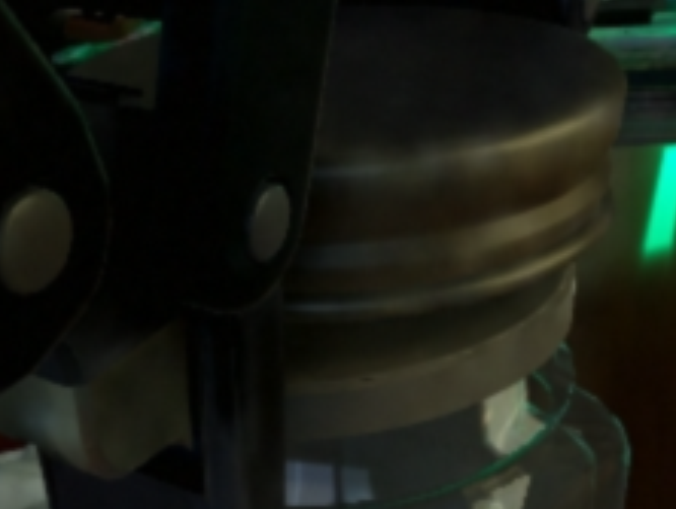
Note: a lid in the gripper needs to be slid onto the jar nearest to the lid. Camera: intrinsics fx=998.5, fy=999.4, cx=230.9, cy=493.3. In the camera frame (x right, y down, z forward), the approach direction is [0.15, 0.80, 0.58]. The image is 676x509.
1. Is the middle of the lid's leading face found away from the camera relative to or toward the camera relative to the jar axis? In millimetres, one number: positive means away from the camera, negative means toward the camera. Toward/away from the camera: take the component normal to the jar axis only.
+4

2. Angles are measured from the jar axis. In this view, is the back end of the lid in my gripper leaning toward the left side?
No

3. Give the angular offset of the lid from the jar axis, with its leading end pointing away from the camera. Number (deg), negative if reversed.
+2

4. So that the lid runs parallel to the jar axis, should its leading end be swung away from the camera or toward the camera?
toward

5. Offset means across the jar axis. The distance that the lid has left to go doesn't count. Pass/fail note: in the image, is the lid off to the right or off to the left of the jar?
Off to the right

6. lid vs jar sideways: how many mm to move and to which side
1 mm, left
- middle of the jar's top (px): (323, 274)
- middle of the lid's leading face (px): (330, 204)
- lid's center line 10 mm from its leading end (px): (329, 89)
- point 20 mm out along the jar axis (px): (298, 37)
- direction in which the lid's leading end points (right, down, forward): [0.06, 0.78, 0.62]
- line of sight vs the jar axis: 66 deg
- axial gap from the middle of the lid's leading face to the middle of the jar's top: 5 mm
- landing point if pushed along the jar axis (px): (335, 255)
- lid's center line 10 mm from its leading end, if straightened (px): (318, 89)
